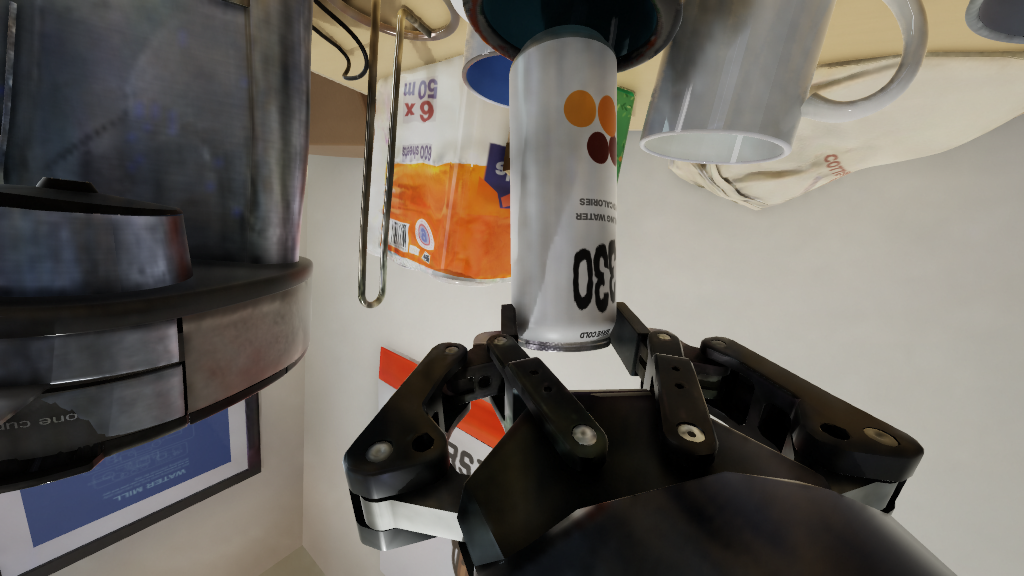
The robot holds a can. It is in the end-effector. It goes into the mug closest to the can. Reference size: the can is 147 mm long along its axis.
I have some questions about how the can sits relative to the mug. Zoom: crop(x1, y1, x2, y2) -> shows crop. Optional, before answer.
crop(310, 0, 870, 560)
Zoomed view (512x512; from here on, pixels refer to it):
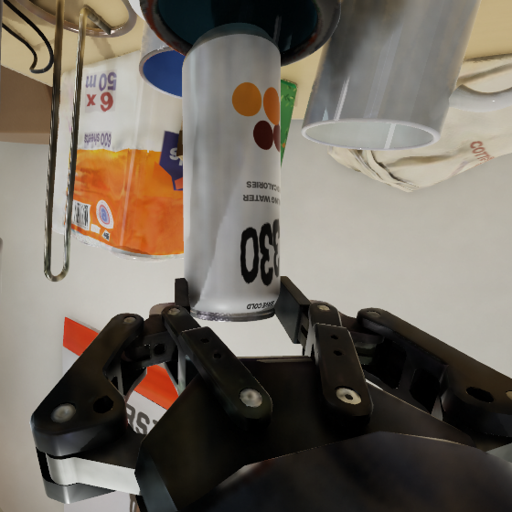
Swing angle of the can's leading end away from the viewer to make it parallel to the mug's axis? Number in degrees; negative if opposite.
-11.1
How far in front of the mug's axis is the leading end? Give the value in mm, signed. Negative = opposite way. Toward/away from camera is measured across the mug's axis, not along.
-3.7
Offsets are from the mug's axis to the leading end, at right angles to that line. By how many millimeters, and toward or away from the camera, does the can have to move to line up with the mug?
3.7 mm toward the camera.
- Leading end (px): (229, 53)
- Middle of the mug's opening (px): (233, 27)
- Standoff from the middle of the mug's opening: 11.0 mm
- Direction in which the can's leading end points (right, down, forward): [-0.02, -1.00, -0.02]
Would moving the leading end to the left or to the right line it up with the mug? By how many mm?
Left, 0.6 mm
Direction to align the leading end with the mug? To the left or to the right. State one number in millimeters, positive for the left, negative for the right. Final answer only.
0.6
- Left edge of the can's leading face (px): (188, 55)
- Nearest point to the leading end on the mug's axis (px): (229, 50)
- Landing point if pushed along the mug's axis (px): (233, 31)
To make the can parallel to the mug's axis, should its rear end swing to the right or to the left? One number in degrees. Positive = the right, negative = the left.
-10.6
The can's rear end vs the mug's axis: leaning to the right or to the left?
Right
